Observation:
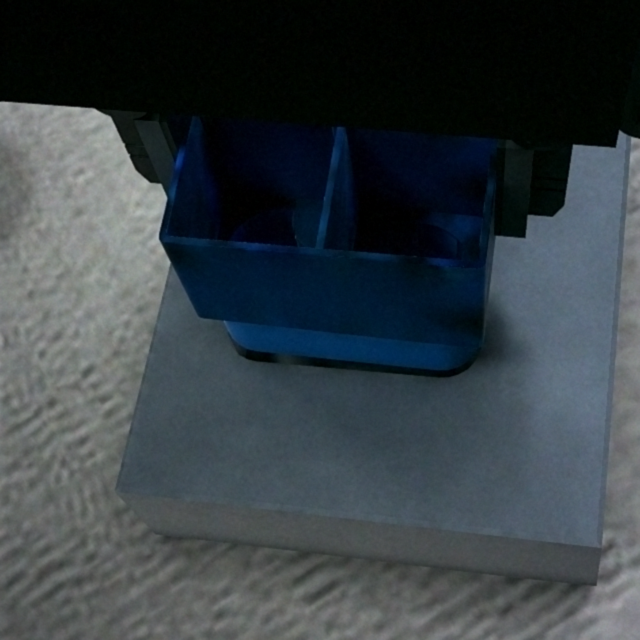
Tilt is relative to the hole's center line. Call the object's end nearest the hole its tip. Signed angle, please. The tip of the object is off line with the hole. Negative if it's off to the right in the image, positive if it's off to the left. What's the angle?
2°
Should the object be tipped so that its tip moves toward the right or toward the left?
Its tip should move toward the right.
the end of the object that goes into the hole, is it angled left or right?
left
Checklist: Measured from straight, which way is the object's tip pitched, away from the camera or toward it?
The tip is pitched 3° away from the camera.
